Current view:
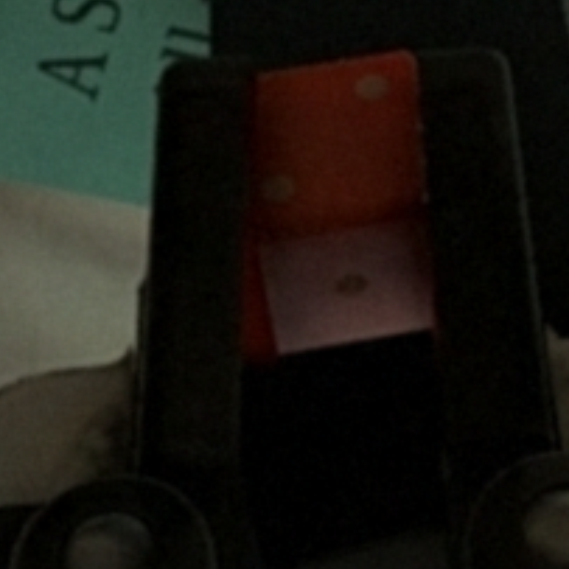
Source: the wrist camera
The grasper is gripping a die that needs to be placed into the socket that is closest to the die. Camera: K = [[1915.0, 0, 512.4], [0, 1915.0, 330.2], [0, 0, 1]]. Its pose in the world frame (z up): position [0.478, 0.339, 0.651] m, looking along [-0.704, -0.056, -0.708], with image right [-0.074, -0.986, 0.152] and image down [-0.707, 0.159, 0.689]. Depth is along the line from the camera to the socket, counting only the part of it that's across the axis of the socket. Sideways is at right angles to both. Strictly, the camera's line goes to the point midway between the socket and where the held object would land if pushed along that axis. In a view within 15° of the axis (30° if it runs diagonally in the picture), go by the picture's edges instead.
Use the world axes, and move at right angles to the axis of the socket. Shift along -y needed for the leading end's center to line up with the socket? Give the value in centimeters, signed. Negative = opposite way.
0.03
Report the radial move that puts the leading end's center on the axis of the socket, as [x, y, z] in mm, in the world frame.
[0.1, -0.3, 0.1]
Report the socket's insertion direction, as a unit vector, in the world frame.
[-0.98, -0.20, 0.00]
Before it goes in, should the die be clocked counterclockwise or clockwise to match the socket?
clockwise
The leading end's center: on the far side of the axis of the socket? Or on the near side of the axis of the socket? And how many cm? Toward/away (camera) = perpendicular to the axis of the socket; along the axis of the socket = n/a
far side, 0.02 cm
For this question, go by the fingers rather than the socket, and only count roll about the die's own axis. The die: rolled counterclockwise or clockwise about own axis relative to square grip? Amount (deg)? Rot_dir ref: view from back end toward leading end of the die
counterclockwise, 8°
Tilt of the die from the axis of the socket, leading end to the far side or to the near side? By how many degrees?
far side, 12°
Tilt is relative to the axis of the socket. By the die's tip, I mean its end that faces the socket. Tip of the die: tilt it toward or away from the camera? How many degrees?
Toward, 12°
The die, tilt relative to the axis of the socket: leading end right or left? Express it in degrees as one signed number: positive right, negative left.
-11
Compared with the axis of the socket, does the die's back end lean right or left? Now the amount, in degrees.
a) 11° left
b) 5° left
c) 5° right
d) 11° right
d
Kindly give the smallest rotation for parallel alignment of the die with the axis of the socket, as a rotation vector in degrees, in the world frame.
[-2, 10, 13]
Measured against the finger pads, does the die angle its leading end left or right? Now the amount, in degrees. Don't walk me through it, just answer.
0°
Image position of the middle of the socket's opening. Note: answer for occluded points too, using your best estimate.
(387, 352)
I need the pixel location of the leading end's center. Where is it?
(344, 269)
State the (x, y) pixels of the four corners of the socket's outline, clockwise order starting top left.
(280, 305), (482, 248), (505, 403), (286, 463)
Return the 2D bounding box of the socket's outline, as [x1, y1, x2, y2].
[280, 248, 505, 463]
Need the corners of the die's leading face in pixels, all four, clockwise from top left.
(234, 211), (423, 179), (459, 329), (259, 365)
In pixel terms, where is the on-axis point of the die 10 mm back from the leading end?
(333, 189)
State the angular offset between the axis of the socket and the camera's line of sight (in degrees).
46°
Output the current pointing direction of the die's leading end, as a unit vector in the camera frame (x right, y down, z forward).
[0.01, 0.58, 0.81]
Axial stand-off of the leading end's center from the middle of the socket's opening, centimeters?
1.04 cm
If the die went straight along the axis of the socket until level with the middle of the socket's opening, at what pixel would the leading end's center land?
(384, 352)
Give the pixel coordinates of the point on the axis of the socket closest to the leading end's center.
(347, 268)
